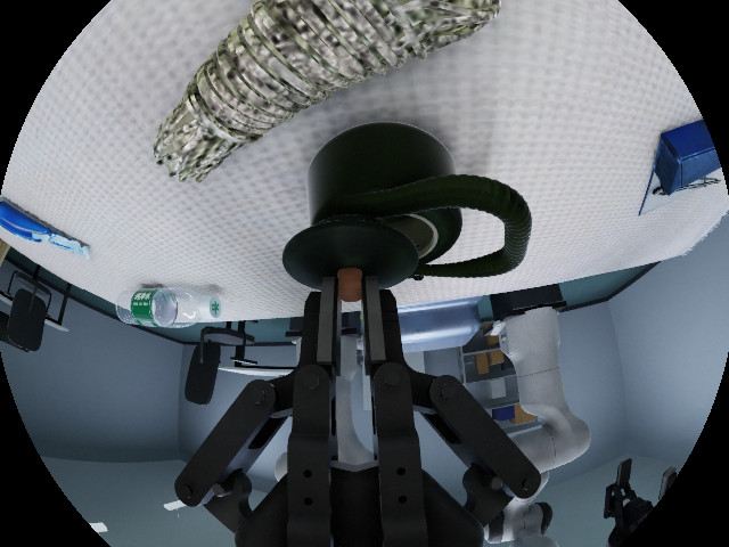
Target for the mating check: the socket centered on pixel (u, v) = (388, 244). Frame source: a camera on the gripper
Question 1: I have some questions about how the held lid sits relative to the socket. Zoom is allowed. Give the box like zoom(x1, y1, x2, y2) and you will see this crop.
zoom(200, 80, 510, 390)
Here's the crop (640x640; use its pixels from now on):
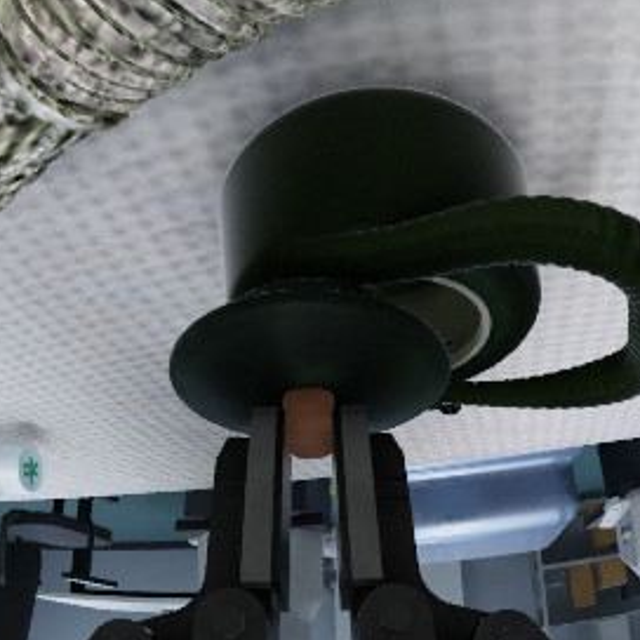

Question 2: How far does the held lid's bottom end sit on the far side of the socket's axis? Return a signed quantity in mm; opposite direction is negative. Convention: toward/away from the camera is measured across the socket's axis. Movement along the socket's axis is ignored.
-20.0

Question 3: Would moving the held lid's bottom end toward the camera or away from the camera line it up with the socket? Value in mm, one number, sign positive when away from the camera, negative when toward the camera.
20.0
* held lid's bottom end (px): (309, 337)
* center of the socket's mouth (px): (387, 339)
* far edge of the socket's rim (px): (385, 384)
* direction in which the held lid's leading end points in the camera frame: [-0.03, -0.89, 0.46]
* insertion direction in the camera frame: [-0.03, -0.90, 0.44]
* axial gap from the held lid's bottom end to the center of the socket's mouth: 11.0 mm
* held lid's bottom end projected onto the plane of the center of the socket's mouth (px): (309, 298)
